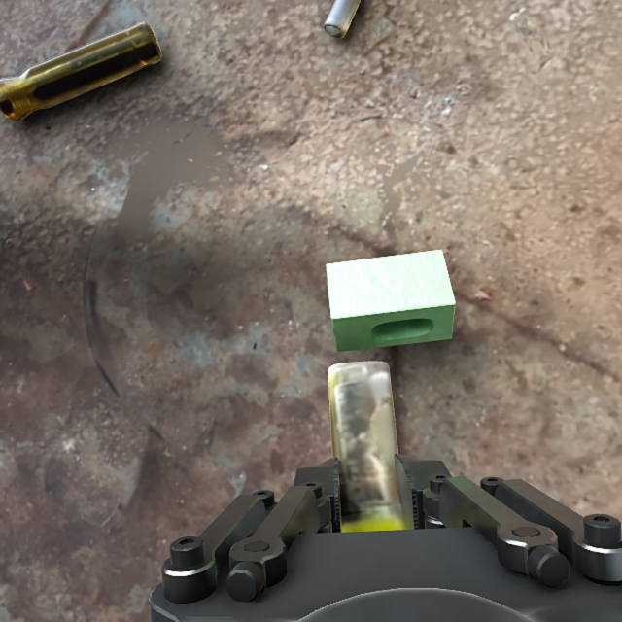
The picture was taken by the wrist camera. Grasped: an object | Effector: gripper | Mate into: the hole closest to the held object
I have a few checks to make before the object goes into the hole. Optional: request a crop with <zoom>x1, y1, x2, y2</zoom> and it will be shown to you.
<zoom>200, 270, 490, 560</zoom>
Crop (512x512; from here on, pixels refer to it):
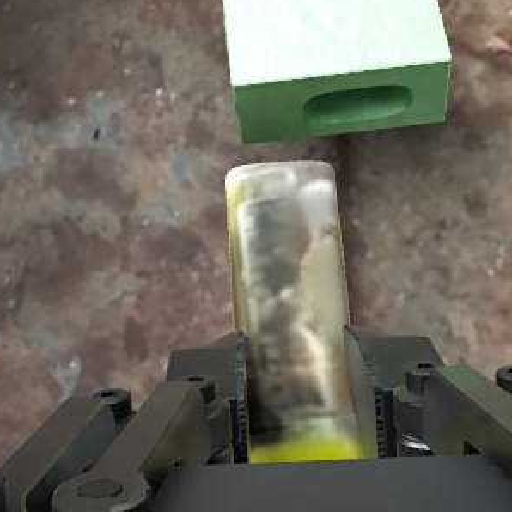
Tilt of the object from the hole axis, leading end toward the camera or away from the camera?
toward
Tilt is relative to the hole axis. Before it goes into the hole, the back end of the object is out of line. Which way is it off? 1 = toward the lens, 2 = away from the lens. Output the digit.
2
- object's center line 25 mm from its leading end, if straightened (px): [290, 270]
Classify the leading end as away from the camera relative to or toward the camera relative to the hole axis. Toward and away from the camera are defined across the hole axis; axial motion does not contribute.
away
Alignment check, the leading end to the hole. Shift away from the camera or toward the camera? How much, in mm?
5.4 mm toward
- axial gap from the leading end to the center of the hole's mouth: 11.0 mm
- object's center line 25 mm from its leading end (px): [288, 275]
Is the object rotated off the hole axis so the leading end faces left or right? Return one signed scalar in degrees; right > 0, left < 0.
1
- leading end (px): [278, 170]
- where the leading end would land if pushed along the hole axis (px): [273, 130]
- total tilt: 6°
